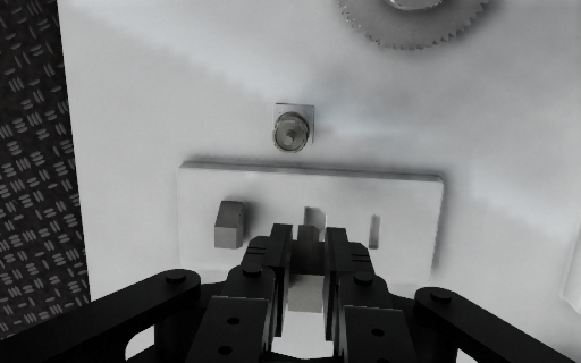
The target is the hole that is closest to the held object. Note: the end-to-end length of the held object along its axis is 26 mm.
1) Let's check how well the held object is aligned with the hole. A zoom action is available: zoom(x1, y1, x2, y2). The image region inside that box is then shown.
zoom(240, 140, 400, 300)
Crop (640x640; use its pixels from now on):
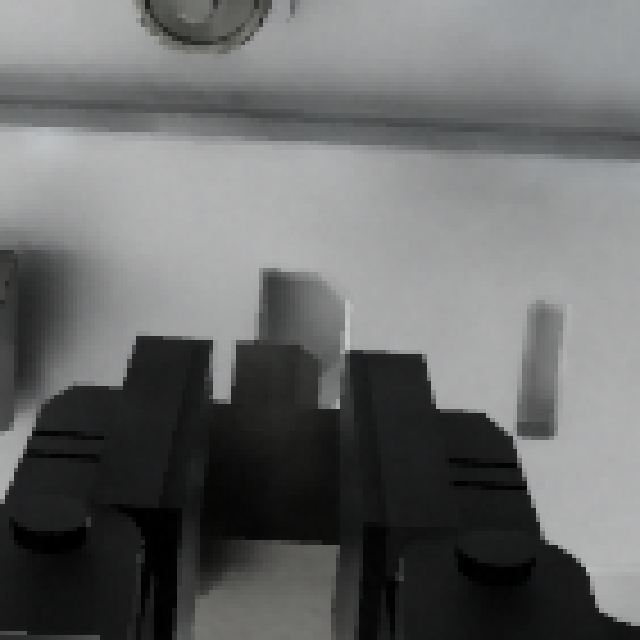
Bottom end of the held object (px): (276,403)
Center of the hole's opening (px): (301,349)
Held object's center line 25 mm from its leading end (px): (264,611)
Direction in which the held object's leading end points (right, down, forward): [0.07, -0.63, 0.78]
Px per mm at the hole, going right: 8.9
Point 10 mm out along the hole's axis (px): (300,387)
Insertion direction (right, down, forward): [0.07, -0.31, 0.95]
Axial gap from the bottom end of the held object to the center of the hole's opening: 25 mm
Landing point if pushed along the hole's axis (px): (282,305)
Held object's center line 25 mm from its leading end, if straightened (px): (267,531)
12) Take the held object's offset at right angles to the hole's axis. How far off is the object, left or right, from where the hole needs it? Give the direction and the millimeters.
2 mm left
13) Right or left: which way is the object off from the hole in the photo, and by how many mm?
Left, 2 mm
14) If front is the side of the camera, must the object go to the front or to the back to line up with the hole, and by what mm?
To the back, 5 mm.
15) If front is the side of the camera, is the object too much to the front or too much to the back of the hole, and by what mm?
Too much to the front, 5 mm.
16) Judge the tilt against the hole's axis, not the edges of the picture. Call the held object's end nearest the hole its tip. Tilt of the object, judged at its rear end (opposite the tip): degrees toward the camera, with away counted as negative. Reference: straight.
-21°
